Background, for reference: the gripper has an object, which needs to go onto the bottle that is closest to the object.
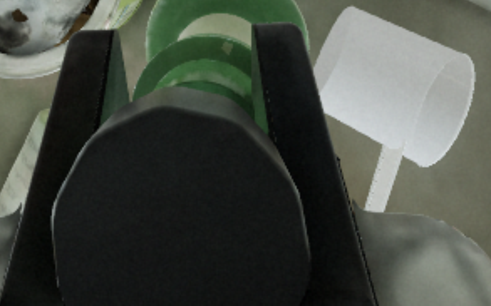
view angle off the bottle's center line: 21 degrees
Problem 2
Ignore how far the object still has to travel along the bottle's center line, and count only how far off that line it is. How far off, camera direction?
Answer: 3 mm too close to the camera.
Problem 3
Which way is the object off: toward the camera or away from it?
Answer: Toward the camera, 3 mm.
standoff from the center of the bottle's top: 22 mm
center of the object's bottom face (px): (184, 191)
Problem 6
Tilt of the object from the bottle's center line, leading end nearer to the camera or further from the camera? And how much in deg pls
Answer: further, 7 degrees
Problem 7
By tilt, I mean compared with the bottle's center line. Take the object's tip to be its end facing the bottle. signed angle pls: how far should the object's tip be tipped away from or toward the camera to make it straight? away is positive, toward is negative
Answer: -7°
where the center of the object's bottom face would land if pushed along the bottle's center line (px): (202, 125)
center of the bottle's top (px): (200, 148)
